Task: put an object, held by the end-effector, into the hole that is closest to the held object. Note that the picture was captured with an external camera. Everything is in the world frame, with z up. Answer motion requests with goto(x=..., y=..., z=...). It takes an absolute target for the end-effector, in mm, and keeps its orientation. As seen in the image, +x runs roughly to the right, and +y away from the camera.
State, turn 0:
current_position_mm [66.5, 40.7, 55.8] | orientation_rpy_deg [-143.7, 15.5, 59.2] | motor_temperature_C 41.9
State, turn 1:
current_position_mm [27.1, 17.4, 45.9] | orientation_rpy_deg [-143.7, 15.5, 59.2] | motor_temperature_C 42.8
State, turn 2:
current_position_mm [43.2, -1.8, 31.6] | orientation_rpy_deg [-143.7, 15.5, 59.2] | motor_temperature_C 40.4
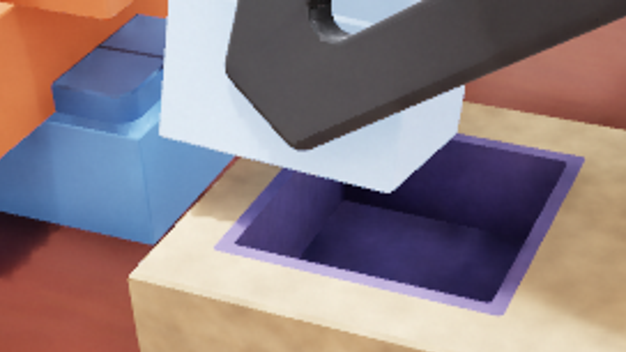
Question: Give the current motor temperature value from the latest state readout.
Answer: 40.4 C
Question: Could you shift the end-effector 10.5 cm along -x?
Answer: goto(x=-61.8, y=-1.8, z=31.6)
